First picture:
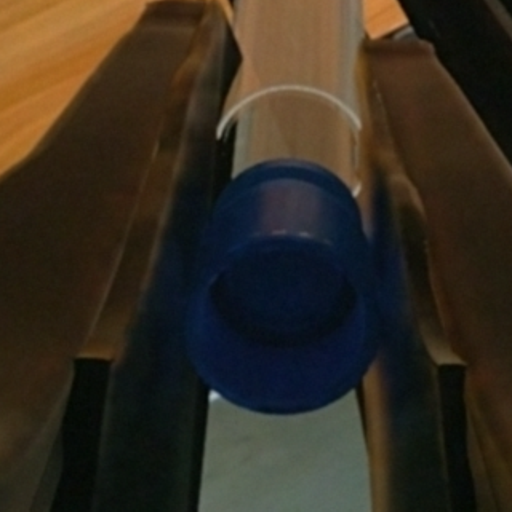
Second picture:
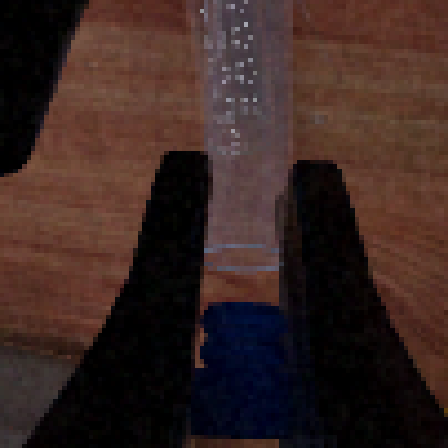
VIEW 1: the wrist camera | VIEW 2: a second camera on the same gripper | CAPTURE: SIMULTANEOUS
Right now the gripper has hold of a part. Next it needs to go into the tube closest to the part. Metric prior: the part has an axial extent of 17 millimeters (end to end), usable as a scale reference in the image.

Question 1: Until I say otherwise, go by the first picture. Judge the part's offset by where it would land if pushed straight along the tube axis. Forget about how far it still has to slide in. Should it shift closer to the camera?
Yes
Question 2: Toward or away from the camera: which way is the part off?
Away from the camera
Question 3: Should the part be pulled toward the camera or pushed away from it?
pulled
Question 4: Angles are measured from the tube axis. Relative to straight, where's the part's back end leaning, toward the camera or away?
It's leaning toward the camera.
